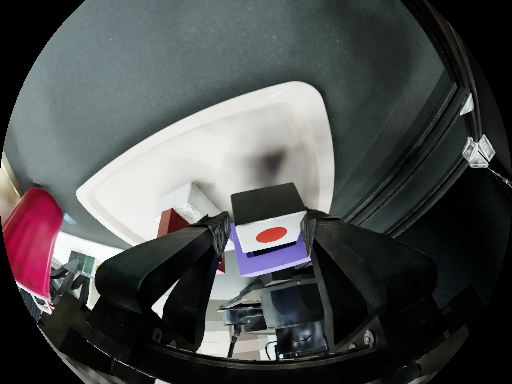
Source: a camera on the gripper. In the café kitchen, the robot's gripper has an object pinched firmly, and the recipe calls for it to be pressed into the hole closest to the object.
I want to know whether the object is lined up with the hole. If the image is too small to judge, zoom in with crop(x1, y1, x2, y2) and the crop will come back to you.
crop(220, 170, 340, 290)
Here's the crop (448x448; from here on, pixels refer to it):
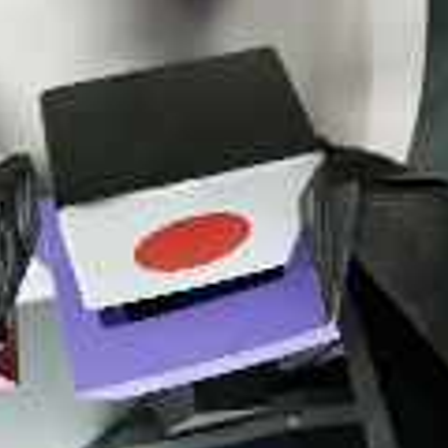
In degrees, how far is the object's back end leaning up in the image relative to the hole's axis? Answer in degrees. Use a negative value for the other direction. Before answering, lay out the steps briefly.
Leading end at [176, 240]
30 mm back along its center line: [172, 147]
If it were straight, that would be at [132, 191]
The difference has a component of 43.8 px up in the image
At about 6.52 px/mm, that's 43.8 / 6.52 = 6.7 mm
Its back end leans asin(6.7 / 30) = 13° that way, so its leading end points down in the image
Final answer: 13
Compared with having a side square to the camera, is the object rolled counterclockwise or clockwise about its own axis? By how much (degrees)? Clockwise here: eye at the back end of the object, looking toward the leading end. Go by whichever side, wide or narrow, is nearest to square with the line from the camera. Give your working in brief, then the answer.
Across its leading end, its midline runs from [77, 261] to [272, 217]
Square to the camera, that would run from [76, 243] to [276, 235]
So it's rolled about 12° counterclockwise
Final answer: counterclockwise, 12°
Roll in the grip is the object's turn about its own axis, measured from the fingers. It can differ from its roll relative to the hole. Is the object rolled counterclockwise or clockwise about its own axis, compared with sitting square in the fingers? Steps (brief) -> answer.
Across its leading end, its midline runs from [77, 261] to [272, 217]
Square in the fingers, that would run from [76, 241] to [276, 237]
So it's rolled about 13° counterclockwise
Final answer: counterclockwise
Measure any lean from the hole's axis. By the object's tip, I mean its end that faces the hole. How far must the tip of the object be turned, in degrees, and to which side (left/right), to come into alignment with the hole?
11 degrees, right
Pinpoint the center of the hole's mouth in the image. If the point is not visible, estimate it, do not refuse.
[180, 255]
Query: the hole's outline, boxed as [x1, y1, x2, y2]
[81, 177, 287, 330]
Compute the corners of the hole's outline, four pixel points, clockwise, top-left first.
[81, 231], [255, 177], [287, 277], [102, 330]
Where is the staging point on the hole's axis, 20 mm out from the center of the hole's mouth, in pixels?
[156, 230]
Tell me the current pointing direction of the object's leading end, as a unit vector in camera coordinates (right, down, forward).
[0.07, 0.65, 0.76]
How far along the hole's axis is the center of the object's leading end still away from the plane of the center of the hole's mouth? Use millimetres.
Unclear from this far: roughly 2 to 17 mm. A closer look would help.
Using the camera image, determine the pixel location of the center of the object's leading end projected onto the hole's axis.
[166, 241]
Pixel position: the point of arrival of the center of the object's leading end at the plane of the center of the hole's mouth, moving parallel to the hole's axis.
[189, 254]
